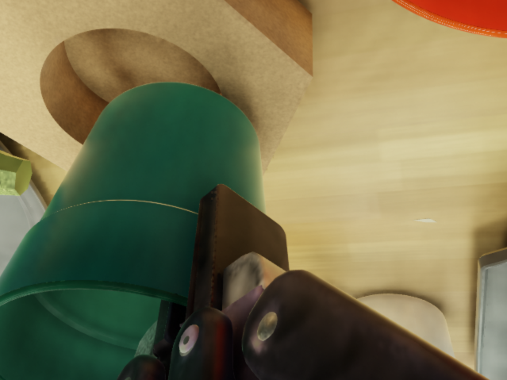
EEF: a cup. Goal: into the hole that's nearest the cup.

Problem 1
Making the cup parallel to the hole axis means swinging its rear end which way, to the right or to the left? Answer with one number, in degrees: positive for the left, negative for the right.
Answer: 0
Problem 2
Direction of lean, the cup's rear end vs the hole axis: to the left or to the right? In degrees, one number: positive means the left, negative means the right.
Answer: 0
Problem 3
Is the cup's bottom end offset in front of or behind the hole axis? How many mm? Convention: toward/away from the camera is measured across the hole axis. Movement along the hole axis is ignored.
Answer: behind, 8.1 mm
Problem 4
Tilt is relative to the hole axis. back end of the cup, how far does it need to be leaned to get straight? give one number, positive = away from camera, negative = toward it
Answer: +7°
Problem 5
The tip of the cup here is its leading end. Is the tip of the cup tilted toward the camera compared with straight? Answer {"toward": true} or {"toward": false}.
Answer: {"toward": false}
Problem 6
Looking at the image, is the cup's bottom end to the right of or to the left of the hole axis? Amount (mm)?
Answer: right, 19.2 mm
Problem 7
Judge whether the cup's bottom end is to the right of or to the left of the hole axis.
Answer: right
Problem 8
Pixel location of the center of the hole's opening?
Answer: [131, 105]
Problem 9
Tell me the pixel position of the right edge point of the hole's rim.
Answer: [221, 130]
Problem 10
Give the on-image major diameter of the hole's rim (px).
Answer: 190 px
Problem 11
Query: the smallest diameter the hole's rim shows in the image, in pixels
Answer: 129 px
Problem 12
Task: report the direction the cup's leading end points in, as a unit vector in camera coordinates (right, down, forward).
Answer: [0.12, -0.64, 0.76]
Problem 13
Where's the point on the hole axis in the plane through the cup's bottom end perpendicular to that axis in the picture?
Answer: [128, 116]
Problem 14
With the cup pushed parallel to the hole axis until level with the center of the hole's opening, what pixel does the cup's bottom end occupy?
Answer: [179, 134]
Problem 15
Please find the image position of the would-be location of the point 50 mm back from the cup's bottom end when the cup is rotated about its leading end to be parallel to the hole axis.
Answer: [148, 273]
